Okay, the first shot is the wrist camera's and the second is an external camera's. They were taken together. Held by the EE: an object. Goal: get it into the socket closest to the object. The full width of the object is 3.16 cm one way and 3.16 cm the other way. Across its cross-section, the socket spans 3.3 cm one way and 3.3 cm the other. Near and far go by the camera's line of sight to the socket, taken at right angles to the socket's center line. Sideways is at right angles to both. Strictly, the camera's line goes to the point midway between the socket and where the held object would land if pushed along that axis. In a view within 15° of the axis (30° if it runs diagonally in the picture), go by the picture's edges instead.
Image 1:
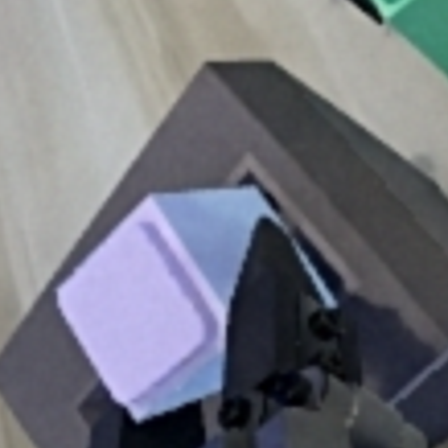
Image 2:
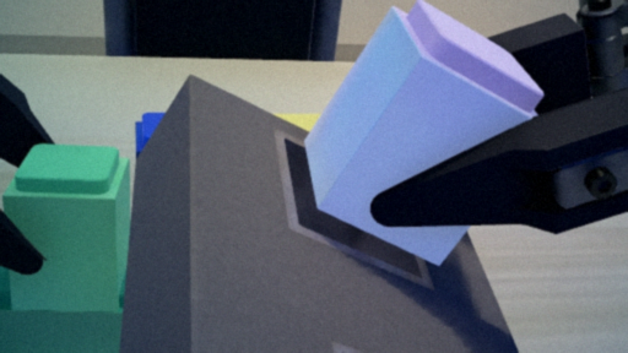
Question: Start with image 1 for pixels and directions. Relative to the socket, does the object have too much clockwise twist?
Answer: Yes.
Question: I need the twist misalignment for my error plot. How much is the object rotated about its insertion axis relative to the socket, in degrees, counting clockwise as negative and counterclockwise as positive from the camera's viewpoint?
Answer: -5°
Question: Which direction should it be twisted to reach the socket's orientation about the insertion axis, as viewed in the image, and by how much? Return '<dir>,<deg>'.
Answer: counterclockwise,5
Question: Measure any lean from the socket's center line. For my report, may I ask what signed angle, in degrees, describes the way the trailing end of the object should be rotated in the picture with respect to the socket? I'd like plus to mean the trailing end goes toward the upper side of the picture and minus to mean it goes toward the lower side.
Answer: -3°
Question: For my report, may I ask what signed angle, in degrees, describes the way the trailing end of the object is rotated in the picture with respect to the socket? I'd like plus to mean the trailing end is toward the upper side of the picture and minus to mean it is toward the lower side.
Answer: +3°
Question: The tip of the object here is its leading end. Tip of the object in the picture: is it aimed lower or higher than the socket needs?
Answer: lower
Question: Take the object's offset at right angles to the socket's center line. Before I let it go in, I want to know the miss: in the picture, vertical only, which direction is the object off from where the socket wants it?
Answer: Down
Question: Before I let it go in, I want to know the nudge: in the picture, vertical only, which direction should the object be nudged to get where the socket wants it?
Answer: Up
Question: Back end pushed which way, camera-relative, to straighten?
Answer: Away from the camera.
